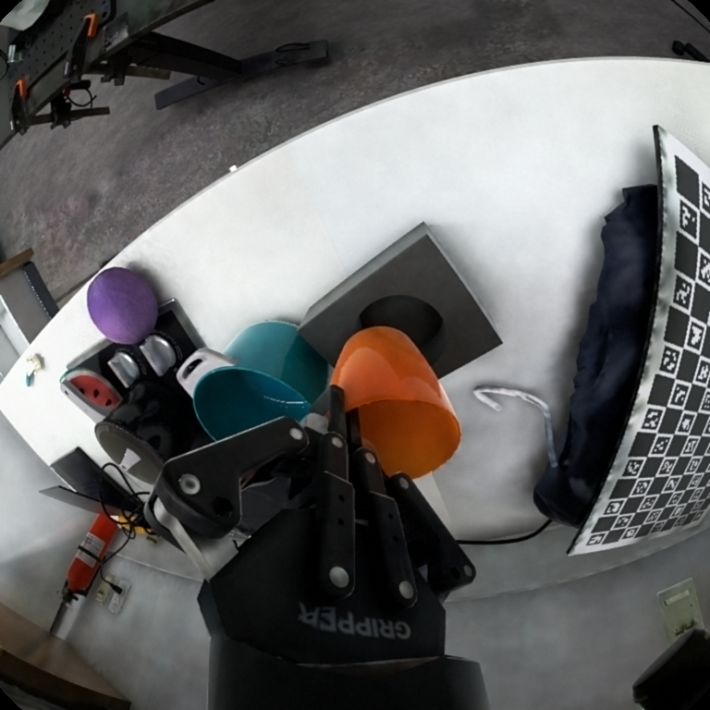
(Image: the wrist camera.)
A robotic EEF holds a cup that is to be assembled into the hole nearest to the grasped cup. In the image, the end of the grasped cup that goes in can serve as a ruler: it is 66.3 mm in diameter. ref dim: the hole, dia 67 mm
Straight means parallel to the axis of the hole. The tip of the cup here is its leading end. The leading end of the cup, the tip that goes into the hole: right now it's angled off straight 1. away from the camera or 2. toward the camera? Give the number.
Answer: 2
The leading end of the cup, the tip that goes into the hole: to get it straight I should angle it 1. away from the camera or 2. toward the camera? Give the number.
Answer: 1
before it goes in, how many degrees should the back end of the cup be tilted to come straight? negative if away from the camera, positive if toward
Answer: +3°
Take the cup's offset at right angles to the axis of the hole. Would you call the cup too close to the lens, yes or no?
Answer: No
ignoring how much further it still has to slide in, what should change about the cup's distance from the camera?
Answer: make it closer
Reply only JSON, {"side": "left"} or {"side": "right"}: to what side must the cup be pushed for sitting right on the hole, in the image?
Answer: {"side": "right"}
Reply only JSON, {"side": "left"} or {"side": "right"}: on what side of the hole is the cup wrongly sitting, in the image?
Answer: {"side": "left"}
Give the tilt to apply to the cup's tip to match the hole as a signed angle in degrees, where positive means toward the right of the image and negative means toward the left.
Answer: +10°
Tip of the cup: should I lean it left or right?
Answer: Right.
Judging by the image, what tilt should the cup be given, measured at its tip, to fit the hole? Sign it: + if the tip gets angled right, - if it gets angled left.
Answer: 10°
